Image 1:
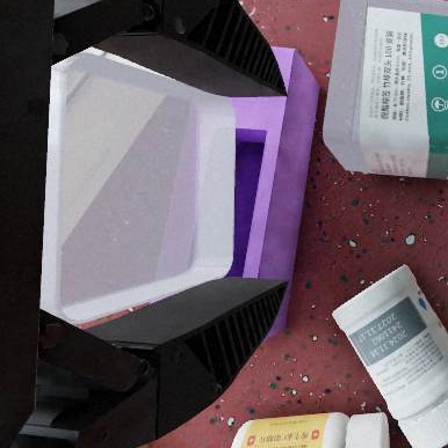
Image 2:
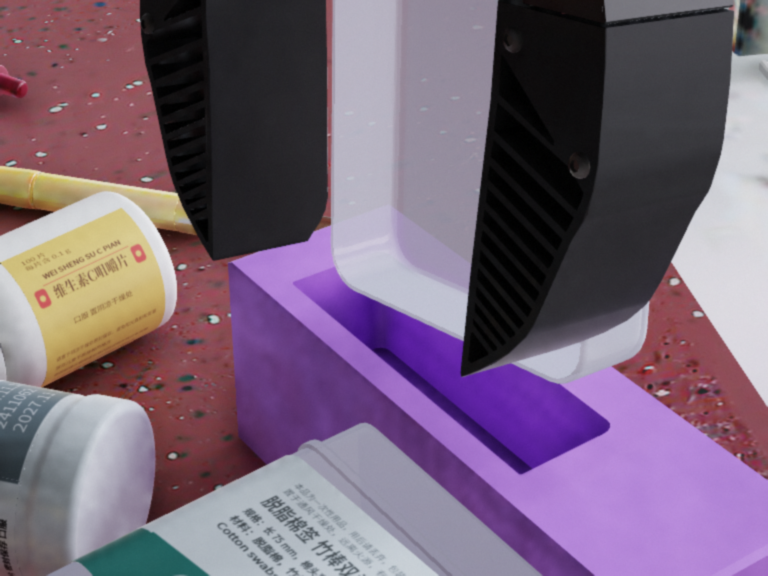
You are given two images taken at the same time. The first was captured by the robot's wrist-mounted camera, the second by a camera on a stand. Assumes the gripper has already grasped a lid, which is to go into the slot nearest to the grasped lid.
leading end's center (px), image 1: (215, 186)
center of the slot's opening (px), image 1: (225, 213)
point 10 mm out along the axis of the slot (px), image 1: (214, 211)
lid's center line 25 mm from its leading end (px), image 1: (170, 186)
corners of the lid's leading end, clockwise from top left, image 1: (197, 109), (236, 108), (233, 266), (193, 265)
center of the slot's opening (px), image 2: (444, 351)
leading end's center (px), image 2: (479, 323)
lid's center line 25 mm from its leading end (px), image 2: (484, 197)
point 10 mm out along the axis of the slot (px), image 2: (445, 309)
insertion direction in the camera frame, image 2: [0.00, 0.83, 0.56]
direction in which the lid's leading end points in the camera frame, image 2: [-0.02, 0.93, 0.36]
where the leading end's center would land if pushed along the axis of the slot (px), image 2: (477, 374)
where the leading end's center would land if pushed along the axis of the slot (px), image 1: (227, 190)

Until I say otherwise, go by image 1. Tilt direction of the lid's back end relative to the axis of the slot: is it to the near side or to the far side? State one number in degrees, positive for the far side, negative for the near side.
6

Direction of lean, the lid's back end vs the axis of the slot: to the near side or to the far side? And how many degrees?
6 degrees to the far side

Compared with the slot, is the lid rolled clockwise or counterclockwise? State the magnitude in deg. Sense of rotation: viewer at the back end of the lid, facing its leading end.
4 degrees counterclockwise

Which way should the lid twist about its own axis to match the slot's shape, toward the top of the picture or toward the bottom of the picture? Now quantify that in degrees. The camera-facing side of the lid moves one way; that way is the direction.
4 degrees down

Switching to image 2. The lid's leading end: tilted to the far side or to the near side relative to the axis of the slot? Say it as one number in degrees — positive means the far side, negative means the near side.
-13
